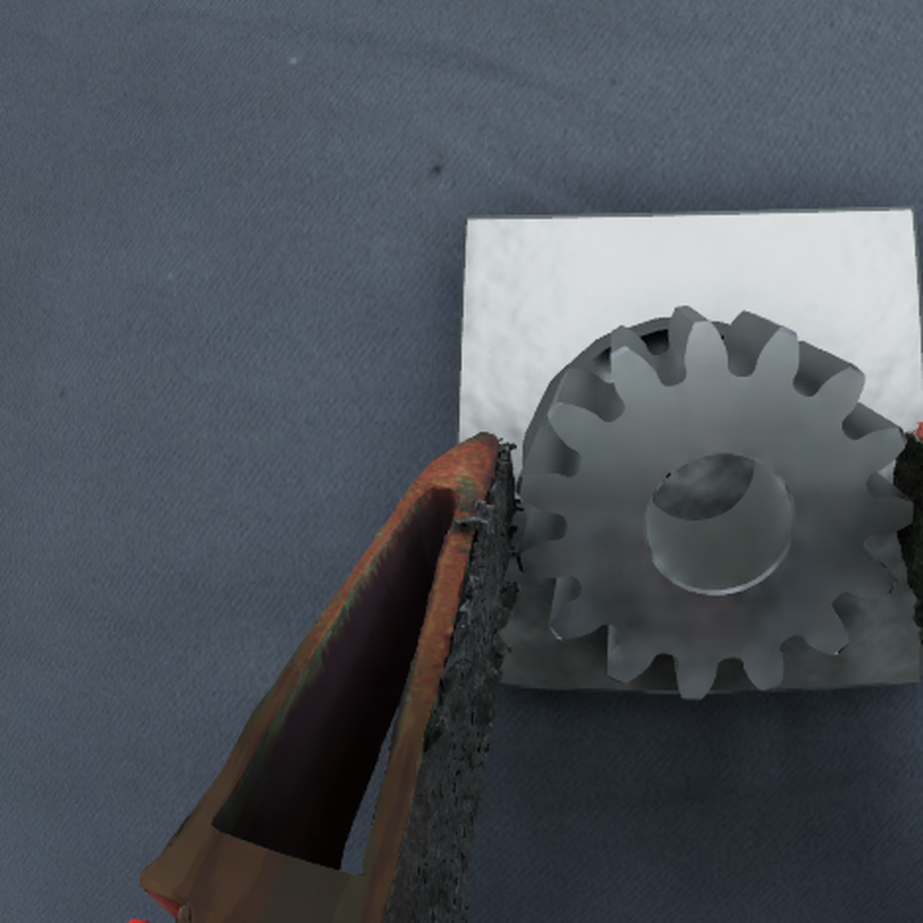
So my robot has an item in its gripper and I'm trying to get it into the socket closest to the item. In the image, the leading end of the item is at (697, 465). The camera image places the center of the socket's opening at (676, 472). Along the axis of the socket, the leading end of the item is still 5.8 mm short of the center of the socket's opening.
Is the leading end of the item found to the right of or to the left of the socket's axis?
right
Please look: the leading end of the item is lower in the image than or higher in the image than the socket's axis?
higher
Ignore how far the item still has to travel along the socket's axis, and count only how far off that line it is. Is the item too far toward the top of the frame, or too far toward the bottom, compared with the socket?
Too far toward the top
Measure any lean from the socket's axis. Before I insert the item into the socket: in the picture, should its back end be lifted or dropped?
Lifted
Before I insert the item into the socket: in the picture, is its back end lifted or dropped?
Dropped
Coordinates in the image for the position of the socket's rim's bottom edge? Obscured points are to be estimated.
(676, 625)
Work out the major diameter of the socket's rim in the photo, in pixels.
313 px
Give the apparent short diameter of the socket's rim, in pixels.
303 px
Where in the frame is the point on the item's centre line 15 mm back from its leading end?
(709, 497)
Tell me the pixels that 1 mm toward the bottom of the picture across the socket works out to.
7.2
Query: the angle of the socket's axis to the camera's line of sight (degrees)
3°
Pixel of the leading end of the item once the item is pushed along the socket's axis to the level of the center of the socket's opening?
(696, 463)
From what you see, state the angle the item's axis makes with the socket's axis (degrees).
13°
